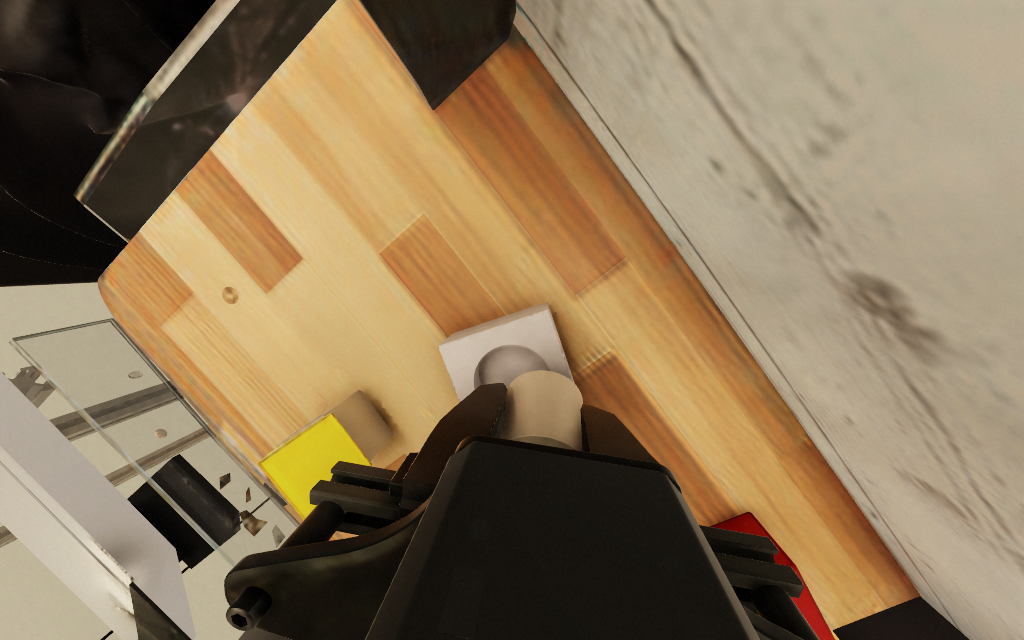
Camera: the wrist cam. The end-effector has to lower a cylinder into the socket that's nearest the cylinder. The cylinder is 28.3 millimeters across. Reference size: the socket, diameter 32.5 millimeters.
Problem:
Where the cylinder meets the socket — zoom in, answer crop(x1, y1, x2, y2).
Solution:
crop(420, 240, 670, 490)
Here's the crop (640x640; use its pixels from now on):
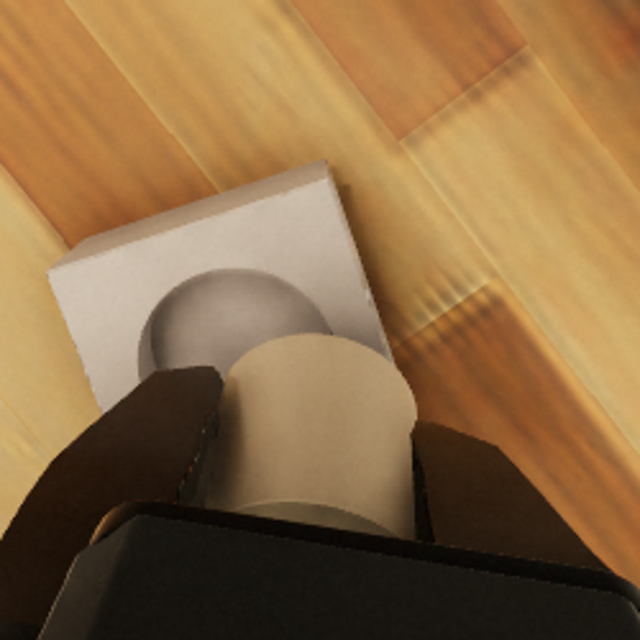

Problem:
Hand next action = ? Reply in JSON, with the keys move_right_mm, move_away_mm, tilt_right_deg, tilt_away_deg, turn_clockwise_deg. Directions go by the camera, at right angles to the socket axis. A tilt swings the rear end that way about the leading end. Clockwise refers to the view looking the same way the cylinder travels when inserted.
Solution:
{"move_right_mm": -12.7, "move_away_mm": -0.5, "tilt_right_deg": 2, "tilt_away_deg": -18, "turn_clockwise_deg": 0}
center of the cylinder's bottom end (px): [316, 410]
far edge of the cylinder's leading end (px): [307, 479]
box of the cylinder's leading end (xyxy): [220, 331, 416, 480]
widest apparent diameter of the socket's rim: 202 px
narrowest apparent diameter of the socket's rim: 189 px
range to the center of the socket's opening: 13.1 cm
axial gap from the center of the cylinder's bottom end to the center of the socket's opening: 12 mm
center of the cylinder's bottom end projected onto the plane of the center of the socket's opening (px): [315, 377]
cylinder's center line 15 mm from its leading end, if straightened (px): [317, 462]
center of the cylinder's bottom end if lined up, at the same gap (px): [229, 397]
